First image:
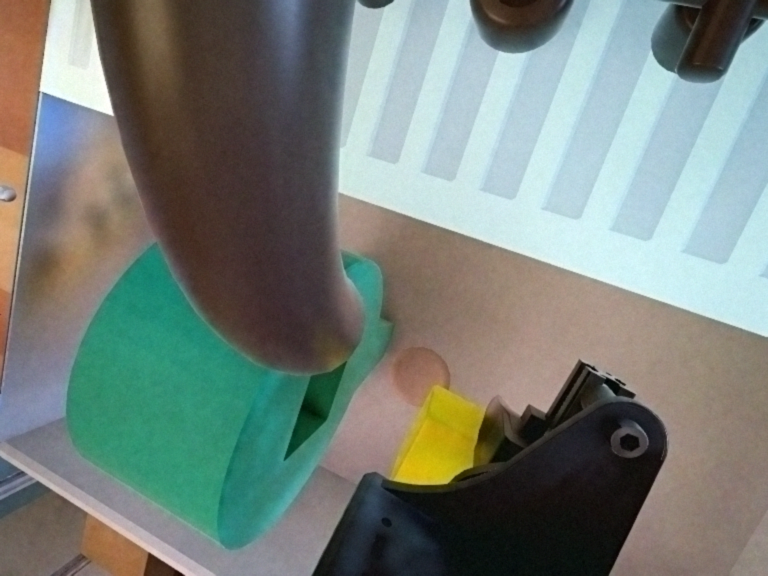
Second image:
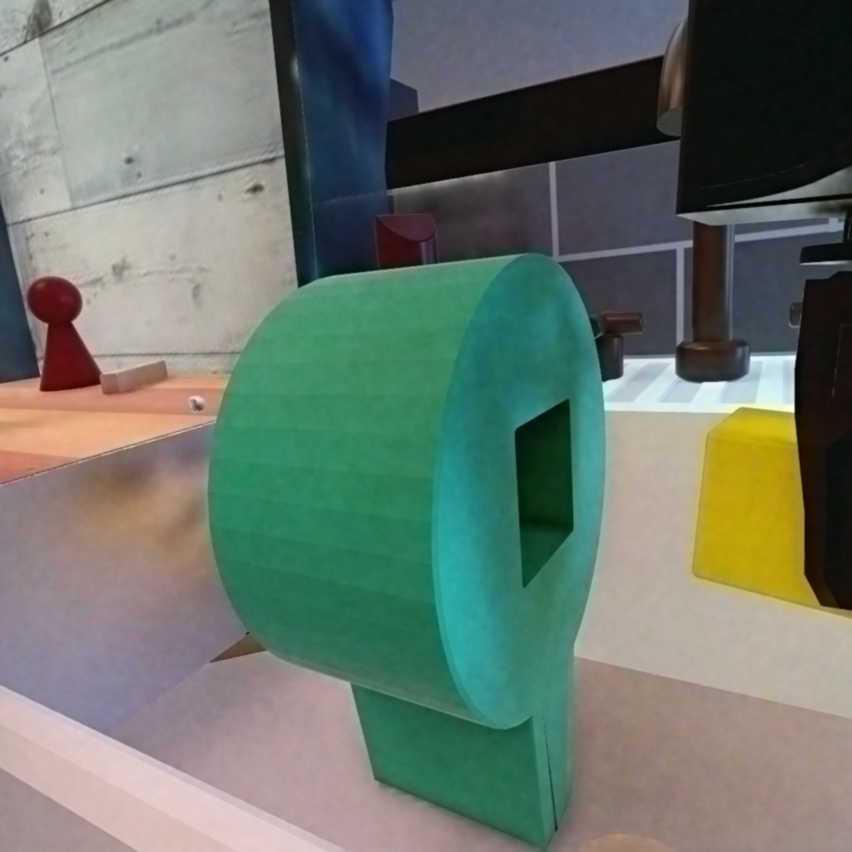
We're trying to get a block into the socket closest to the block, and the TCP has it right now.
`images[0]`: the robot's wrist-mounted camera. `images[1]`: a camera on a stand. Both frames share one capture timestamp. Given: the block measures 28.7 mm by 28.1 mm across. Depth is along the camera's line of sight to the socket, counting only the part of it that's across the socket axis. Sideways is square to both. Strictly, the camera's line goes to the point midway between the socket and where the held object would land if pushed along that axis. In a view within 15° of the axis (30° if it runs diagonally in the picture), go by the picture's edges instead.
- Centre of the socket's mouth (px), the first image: (321, 396)
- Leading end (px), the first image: (411, 434)
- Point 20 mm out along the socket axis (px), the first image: (372, 421)
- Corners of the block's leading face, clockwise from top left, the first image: (435, 382), (426, 414), (383, 494), (399, 449)
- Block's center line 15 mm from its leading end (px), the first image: (453, 457)
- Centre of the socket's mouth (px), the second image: (548, 486)
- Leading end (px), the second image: (715, 485)
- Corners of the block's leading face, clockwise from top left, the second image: (705, 430), (737, 405), (722, 529), (689, 577)
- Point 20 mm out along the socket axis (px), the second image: (641, 494)
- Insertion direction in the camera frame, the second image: [-0.86, -0.04, 0.51]
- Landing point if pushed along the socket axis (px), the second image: (552, 473)
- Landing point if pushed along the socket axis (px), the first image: (321, 390)
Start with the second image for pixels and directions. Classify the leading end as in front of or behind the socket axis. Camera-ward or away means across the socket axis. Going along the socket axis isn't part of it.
Behind
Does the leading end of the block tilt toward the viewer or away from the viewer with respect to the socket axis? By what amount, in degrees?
Away, 4 degrees
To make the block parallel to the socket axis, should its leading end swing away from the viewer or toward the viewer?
Toward
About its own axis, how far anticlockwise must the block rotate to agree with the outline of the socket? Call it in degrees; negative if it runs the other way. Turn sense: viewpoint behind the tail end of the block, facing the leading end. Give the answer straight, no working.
2
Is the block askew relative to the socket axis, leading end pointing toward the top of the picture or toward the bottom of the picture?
Up
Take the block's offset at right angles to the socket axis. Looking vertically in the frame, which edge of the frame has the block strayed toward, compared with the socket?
The top edge
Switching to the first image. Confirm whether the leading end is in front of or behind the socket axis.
In front
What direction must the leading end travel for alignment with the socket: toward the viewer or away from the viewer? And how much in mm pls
Away, 3.4 mm
